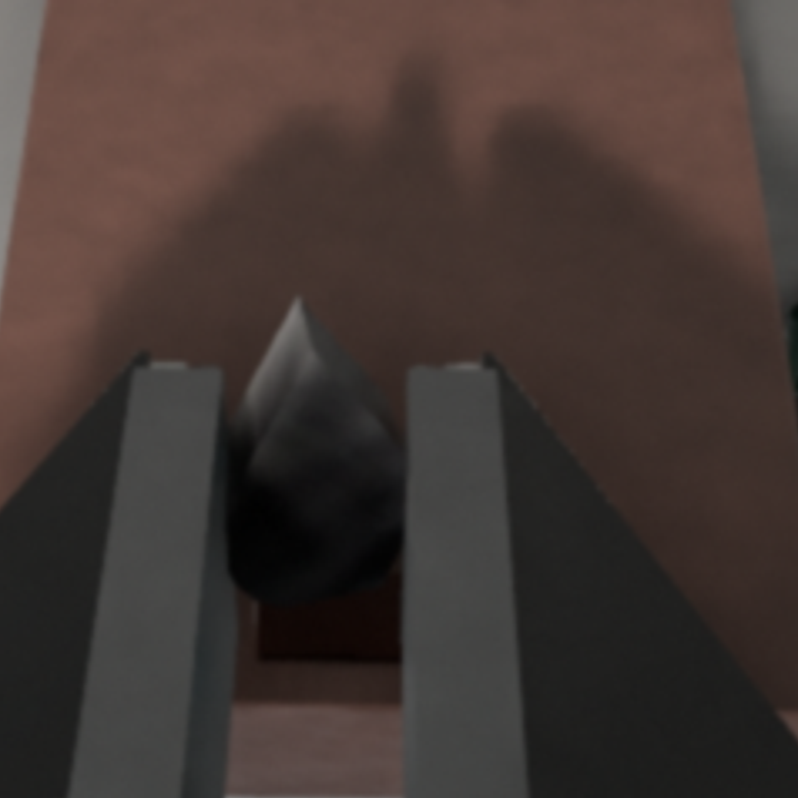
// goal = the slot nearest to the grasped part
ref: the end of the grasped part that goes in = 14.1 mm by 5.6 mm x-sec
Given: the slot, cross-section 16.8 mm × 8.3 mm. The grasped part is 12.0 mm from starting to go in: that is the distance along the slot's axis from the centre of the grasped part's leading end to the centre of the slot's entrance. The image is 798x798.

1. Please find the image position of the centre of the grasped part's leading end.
(311, 575)
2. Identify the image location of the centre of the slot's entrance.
(356, 616)
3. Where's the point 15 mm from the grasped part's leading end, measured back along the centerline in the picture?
(314, 431)
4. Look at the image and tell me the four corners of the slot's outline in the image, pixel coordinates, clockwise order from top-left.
(255, 569), (459, 573), (461, 664), (250, 661)
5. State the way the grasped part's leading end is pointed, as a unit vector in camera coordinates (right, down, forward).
[-0.03, 0.76, 0.65]
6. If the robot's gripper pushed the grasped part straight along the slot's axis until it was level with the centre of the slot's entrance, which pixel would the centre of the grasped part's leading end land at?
(311, 649)
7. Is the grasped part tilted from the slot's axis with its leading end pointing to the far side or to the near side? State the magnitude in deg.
near side, 12°
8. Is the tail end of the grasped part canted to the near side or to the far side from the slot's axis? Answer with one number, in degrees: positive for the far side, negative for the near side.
12
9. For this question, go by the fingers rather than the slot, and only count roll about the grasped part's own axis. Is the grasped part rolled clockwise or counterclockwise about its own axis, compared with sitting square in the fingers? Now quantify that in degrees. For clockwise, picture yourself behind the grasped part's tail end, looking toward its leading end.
counterclockwise, 11°
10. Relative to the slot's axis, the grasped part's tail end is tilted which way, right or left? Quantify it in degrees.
0°
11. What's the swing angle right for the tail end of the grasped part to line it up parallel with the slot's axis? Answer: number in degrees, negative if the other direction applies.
0
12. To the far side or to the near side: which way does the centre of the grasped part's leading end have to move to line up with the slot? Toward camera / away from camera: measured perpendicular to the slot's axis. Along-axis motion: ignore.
far side
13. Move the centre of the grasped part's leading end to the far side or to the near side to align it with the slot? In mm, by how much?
far side, 3.1 mm
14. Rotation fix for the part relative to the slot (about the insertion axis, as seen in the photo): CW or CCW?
CW
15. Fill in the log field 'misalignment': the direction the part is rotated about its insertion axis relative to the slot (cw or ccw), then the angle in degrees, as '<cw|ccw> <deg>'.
ccw 11
